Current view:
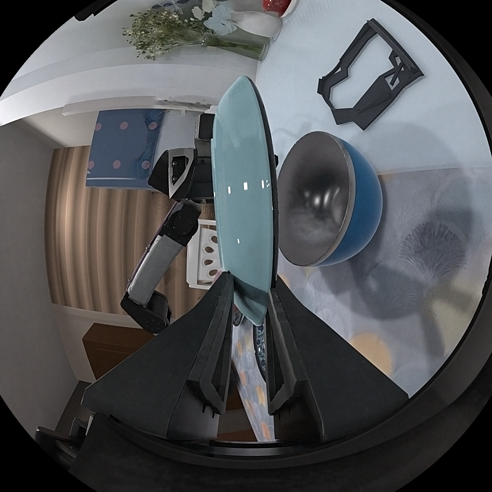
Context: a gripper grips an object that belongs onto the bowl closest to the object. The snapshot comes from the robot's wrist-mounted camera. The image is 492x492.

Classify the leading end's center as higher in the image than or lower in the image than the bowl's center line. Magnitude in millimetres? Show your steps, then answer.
Leading end at [242, 201], bowl at [300, 196]
Gap along the axis ≈ 53.3 mm
Pushed straight on, it lands at [302, 210]
Its miss has a component of 12.9 px toward the bottom of the picture
Scale that way ≈ 1.14 px/mm
Offset = 12.9 / 1.14 = 11.3 mm
So: Lower, 11.3 mm

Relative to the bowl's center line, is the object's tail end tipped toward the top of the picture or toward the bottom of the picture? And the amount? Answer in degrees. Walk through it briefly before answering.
Leading end at [242, 201]
20 mm back along its center line: [216, 203]
If it were straight, that would be at [216, 198]
The difference has a component of 5.1 px toward the bottom of the picture
At about 1.33 px/mm, that's 5.1 / 1.33 = 3.8 mm
Its tail end leans asin(3.8 / 20) = 11° that way, so its leading end points toward the top of the picture
So: Down, 11°

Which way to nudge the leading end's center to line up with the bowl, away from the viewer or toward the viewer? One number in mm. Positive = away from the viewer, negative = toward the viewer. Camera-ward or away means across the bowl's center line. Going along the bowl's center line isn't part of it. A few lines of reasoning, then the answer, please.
Leading end at [242, 201], bowl at [300, 196]
Gap along the axis ≈ 53.3 mm
Pushed straight on, it lands at [302, 210]
Its miss has a component of 4.0 px toward the viewer
Scale that way ≈ 0.59 px/mm
Offset = 4.0 / 0.59 = 6.8 mm
So: 6.8

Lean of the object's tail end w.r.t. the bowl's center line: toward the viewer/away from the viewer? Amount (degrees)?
Away, 6°

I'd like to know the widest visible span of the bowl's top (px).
137 px

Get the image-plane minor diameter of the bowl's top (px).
74 px

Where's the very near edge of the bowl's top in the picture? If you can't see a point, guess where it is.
[349, 204]

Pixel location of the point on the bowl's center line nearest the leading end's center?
[242, 186]

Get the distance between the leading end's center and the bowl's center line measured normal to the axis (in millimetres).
13.2 mm
